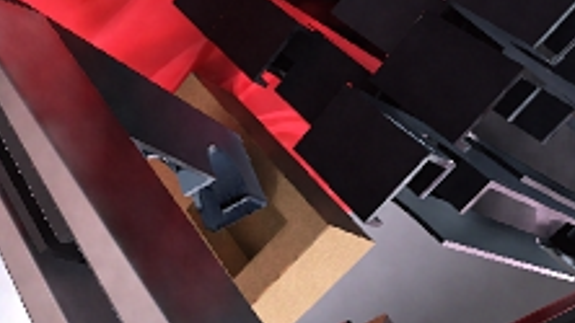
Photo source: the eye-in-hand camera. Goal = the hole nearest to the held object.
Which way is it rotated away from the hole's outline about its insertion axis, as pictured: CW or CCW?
CW

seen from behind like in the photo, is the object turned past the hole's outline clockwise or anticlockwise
clockwise

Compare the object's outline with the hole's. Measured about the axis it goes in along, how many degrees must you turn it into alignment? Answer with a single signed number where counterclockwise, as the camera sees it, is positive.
+17 degrees

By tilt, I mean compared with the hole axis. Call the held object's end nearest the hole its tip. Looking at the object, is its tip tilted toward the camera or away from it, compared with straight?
away

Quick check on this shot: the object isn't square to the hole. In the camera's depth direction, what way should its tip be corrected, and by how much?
Toward the camera, 7°

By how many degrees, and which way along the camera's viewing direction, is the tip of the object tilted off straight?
7° away from the camera

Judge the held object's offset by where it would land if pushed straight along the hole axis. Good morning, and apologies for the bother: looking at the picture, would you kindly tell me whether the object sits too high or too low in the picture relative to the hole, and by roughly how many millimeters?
Too high, by 10.1 mm

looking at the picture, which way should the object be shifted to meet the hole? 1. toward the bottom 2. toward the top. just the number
1

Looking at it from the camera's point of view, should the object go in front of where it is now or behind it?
front

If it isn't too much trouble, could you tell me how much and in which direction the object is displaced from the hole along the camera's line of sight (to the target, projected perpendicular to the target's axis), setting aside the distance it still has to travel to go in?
4.9 mm away from the camera

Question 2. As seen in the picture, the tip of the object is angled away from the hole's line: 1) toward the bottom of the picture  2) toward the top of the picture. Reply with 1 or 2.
1
